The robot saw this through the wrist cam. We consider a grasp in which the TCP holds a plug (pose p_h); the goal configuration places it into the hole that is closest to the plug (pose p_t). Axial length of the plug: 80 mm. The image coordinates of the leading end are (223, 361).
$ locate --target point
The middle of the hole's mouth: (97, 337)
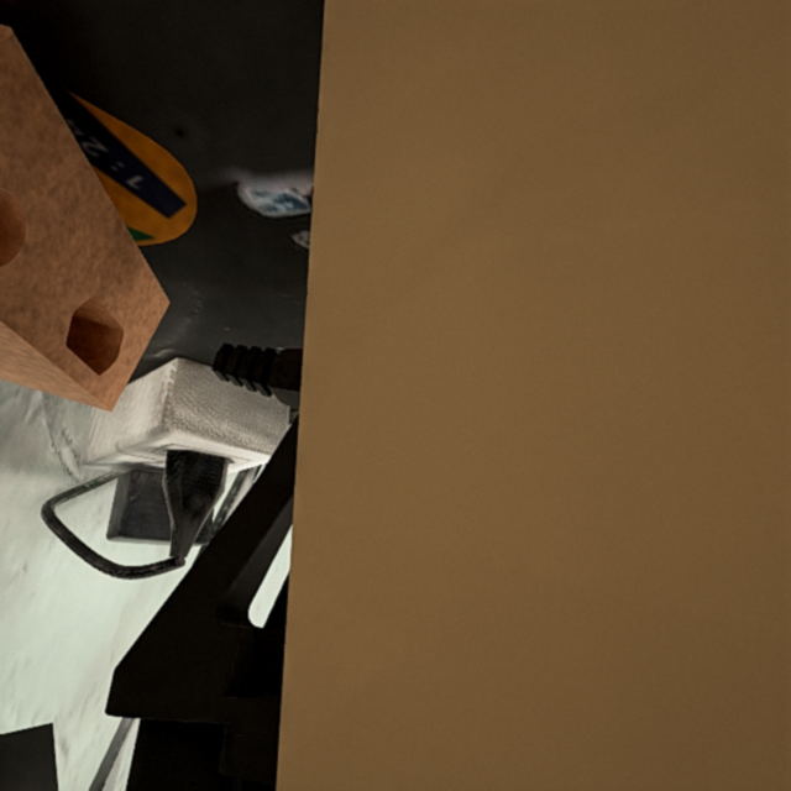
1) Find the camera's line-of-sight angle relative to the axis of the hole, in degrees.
59 degrees

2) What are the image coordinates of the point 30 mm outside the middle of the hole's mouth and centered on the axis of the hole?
(204, 369)

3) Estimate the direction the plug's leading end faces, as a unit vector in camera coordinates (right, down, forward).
[-0.96, -0.22, 0.18]

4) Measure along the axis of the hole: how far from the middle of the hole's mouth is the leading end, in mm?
29.6 mm

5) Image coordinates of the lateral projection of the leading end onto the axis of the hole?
(202, 369)

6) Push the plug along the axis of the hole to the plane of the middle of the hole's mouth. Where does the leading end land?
(127, 333)

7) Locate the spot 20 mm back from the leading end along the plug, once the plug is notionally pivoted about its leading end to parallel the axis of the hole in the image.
(288, 381)

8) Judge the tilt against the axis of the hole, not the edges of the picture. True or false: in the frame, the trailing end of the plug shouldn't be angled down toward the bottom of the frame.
False

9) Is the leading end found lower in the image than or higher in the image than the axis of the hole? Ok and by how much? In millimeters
Higher, 3.6 mm

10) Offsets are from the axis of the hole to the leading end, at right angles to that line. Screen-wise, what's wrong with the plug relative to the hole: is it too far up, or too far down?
It's too far up on the screen.

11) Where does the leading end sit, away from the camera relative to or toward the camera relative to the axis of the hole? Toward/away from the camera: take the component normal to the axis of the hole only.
Away

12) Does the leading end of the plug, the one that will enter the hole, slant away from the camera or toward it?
away
